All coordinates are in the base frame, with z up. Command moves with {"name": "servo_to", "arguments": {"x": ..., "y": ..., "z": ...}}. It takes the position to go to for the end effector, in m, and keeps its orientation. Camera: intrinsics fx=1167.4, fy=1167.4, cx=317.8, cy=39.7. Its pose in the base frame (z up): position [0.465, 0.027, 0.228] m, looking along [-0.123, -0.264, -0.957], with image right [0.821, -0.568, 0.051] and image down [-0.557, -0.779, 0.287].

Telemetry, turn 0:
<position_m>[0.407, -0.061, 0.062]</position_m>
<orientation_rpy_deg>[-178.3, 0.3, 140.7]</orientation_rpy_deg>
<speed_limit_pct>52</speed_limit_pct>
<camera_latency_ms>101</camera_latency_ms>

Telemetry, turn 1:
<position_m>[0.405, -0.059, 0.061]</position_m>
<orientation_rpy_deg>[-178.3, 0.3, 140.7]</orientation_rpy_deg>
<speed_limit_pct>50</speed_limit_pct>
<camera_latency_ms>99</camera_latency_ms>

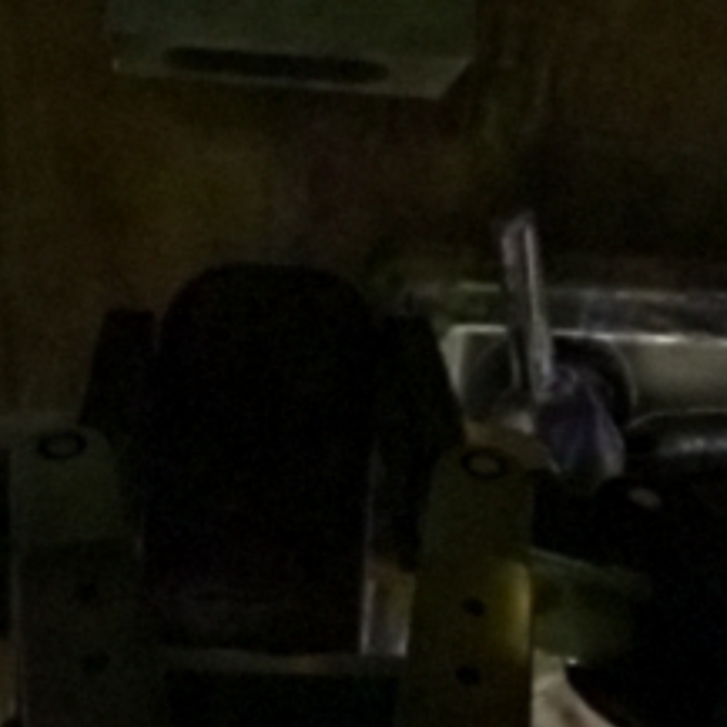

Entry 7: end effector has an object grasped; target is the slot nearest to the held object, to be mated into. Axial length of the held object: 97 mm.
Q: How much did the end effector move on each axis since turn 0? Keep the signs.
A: [-0.002, 0.002, -0.001]

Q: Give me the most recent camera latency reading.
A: 99 ms

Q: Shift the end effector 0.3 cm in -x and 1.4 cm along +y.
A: {"name": "servo_to", "arguments": {"x": 0.402, "y": -0.045, "z": 0.061}}
